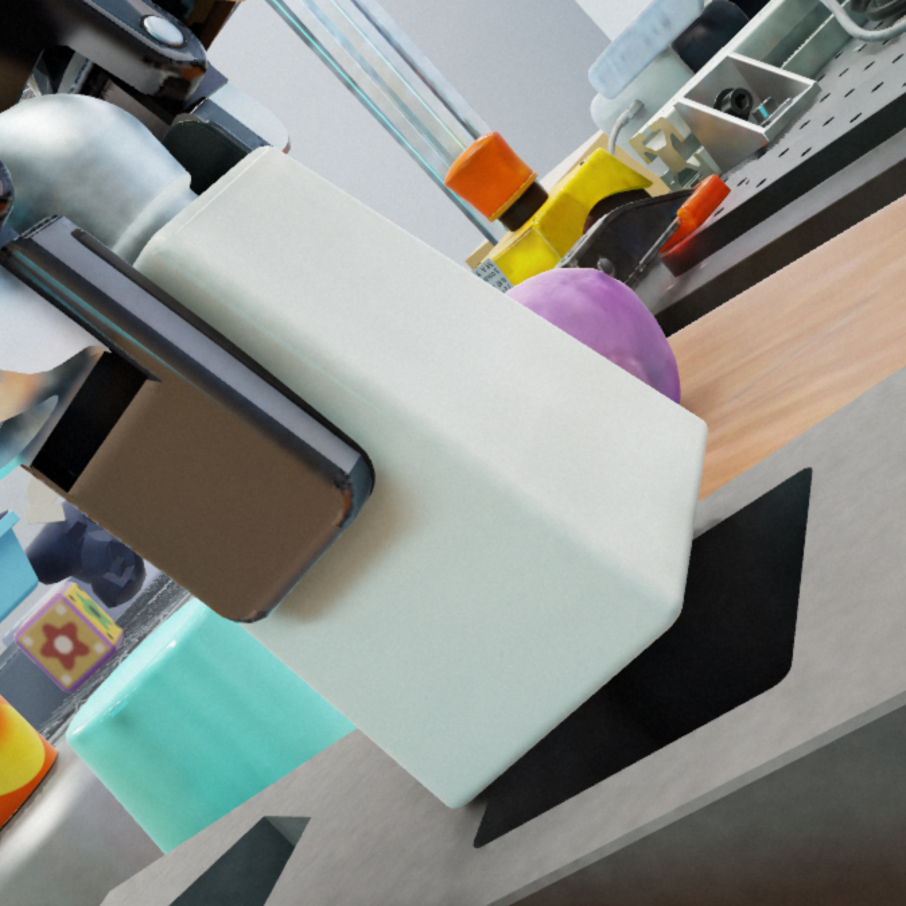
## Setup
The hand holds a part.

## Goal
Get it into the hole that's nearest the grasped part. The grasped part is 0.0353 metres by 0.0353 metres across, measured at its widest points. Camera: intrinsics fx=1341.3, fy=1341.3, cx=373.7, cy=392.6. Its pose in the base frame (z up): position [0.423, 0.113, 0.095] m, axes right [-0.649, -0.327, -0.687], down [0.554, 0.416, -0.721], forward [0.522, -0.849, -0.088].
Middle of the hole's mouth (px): [649, 649]
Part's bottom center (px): [589, 613]
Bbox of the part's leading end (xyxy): [454, 422, 714, 820]
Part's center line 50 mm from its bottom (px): [200, 323]
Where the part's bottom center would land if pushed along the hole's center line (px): [617, 642]
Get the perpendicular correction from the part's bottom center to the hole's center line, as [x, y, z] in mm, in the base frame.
[-5.5, 5.4, 0.0]
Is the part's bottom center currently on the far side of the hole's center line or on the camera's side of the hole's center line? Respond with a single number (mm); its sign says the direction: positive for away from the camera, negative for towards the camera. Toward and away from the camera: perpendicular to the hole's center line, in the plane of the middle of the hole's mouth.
7.5
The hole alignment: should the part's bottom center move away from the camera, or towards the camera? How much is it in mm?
Towards, 7.5 mm
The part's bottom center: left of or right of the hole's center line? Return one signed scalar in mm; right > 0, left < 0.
-1.9
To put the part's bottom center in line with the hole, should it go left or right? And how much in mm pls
Right, 1.9 mm
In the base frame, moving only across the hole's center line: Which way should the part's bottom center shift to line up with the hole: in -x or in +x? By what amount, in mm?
-x, 5.5 mm
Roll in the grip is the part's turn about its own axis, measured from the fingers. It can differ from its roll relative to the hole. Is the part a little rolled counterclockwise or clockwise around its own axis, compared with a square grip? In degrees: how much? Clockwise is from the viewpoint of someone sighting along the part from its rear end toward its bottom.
Counterclockwise, 1.0°
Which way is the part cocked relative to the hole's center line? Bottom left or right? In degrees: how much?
Right, 9.6°
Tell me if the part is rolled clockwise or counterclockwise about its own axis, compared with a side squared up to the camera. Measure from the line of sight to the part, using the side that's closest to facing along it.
Clockwise
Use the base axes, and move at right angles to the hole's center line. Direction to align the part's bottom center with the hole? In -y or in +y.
+y
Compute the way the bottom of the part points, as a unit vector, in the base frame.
[-0.16, -0.06, -0.99]
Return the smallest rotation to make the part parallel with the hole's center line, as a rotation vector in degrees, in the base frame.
[4, -9, 0]
